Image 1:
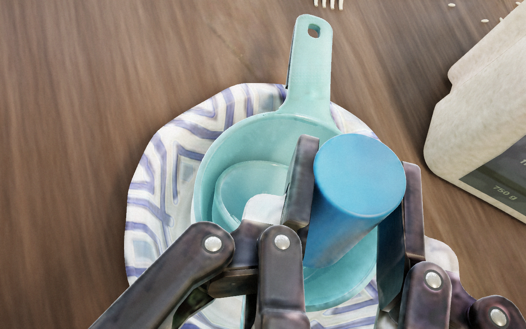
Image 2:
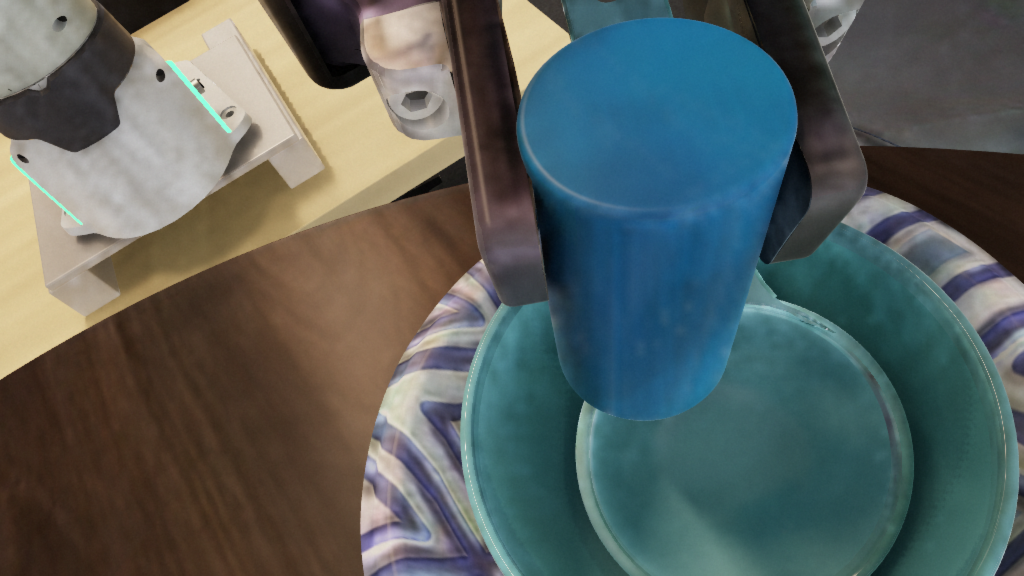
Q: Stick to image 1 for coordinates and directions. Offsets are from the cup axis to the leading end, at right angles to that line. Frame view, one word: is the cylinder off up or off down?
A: down
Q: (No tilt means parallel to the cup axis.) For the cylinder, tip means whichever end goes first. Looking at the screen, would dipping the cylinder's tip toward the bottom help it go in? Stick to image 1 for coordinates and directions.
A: No
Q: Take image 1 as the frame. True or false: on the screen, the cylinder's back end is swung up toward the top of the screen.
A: True
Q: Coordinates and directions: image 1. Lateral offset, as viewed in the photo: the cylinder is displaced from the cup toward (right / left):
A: Right
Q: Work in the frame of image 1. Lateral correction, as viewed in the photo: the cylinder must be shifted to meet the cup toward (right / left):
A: Left
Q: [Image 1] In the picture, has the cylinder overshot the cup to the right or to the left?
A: It has overshot to the right.
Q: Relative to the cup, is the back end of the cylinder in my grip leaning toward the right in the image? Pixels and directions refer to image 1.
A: No
